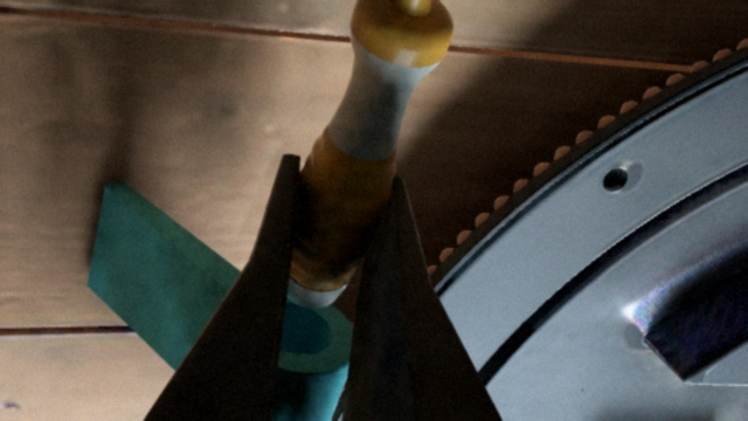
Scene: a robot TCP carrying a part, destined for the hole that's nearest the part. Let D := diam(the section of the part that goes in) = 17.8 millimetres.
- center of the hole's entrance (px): (293, 327)
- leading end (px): (308, 288)
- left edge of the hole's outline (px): (253, 314)
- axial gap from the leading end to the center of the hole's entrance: 10 mm
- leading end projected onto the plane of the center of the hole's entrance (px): (296, 322)
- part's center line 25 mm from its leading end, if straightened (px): (339, 193)
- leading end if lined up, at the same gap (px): (304, 293)
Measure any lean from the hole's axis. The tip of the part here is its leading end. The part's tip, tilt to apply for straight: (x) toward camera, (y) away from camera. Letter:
x
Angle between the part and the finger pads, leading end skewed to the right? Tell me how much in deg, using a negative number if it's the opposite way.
1
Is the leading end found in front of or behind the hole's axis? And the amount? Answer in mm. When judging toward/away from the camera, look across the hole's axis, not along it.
2 mm behind
